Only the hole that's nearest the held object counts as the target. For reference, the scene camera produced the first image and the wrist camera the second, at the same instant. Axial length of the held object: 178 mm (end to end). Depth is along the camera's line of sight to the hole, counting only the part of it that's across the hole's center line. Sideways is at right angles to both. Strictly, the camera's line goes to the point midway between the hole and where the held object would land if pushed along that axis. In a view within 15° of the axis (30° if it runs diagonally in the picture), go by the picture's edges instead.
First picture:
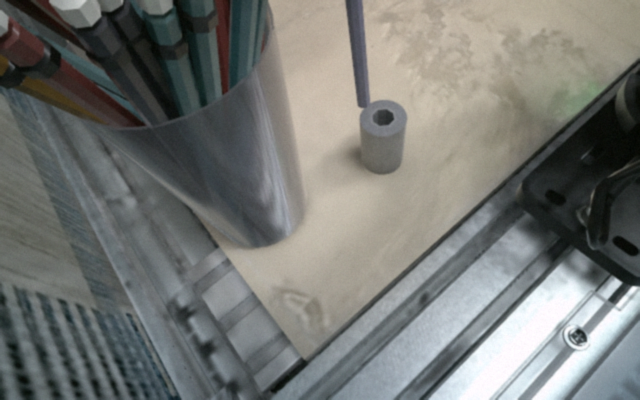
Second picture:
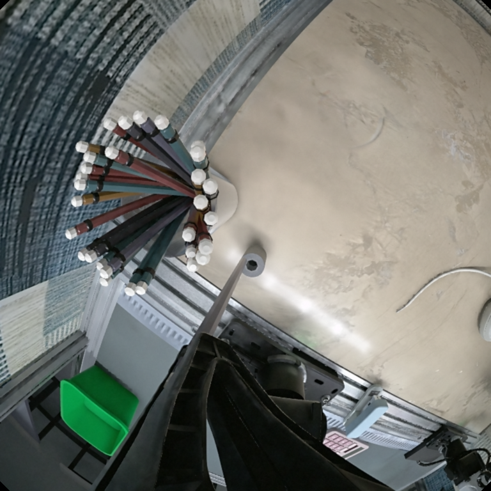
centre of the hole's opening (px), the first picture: [383, 117]
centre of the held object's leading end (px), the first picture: [363, 104]
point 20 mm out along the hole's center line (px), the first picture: [383, 91]
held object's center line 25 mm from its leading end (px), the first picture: [360, 65]
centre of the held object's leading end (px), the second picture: [243, 260]
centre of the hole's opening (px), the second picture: [251, 265]
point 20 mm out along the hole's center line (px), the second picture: [249, 271]
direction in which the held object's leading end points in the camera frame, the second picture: [0.11, -0.15, 0.98]
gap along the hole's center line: 15.8 mm
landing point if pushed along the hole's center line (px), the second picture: [245, 256]
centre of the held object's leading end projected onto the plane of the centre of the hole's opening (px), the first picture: [364, 123]
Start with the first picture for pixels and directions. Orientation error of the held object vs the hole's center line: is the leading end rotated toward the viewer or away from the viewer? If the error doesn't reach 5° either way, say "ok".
ok
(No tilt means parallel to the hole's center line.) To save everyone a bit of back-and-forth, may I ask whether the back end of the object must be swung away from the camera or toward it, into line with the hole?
Toward
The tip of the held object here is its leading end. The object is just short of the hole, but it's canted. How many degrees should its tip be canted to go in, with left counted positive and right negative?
+3°
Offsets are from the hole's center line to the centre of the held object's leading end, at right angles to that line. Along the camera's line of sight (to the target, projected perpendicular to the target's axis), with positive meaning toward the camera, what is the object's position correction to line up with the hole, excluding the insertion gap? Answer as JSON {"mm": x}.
{"mm": -4.1}
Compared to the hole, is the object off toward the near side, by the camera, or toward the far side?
Toward the near side, 4.1 mm.
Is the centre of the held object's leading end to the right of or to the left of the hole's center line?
left
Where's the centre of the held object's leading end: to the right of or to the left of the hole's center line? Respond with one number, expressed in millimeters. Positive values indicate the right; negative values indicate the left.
-10.4
